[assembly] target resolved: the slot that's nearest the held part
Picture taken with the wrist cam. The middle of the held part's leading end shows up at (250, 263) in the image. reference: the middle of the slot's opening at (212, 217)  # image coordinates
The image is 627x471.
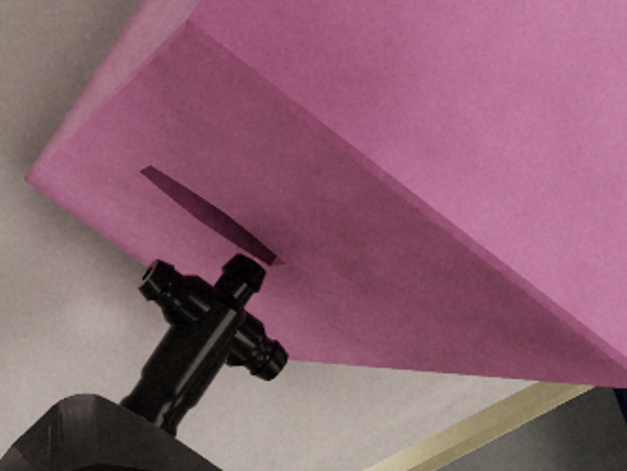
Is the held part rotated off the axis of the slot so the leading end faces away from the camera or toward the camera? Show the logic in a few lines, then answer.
Leading end at (250, 263)
20 mm back along its center line: (164, 394)
If it were straight, that would be at (167, 395)
The difference has a component of 0.5 px away from the camera
At about 0.86 px/mm, that's 0.5 / 0.86 = 0.6 mm
Its tail end leans asin(0.6 / 20) = 2° that way, so its leading end points toward the camera
Final answer: toward
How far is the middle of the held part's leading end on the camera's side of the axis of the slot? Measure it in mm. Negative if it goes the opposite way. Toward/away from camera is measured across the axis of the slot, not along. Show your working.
Leading end at (250, 263), slot at (212, 217)
Gap along the axis ≈ 3.0 mm
Pushed straight in, it lands at (263, 244)
Its miss has a component of 4.1 px toward the camera
Scale that way ≈ 2.24 px/mm
Offset = 4.1 / 2.24 = 1.8 mm
Final answer: 1.8
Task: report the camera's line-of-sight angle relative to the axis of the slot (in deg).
74°
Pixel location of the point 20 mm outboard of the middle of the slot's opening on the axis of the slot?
(130, 346)
